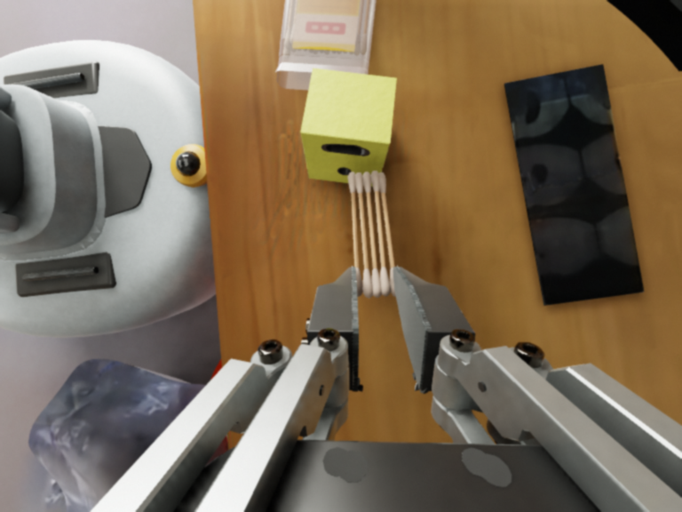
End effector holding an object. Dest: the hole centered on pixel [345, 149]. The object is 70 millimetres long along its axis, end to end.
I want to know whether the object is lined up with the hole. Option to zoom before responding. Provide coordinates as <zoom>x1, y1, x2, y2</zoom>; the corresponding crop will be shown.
<zoom>270, 120, 470, 320</zoom>
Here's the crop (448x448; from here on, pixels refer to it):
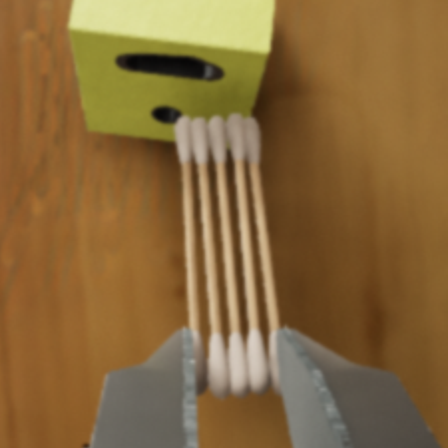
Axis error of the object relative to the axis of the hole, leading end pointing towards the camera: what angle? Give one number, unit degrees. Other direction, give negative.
-9
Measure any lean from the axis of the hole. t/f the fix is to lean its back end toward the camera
false
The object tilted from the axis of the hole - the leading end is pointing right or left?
Left
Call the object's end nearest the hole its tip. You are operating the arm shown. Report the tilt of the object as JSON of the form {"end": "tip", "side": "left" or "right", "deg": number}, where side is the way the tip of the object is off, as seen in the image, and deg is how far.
{"end": "tip", "side": "left", "deg": 9}
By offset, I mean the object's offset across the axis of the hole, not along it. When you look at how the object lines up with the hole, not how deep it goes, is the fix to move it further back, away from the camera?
No
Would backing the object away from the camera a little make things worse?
Yes
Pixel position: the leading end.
(215, 116)
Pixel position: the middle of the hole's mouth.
(169, 65)
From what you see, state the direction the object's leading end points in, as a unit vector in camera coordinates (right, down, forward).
[-0.03, -0.92, 0.39]
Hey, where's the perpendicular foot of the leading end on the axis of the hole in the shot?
(166, 90)
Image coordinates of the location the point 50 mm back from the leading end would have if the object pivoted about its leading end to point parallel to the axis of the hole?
(192, 314)
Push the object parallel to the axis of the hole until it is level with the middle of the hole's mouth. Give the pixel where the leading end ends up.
(218, 92)
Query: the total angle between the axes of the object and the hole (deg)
13°
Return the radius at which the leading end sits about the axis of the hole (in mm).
15 mm
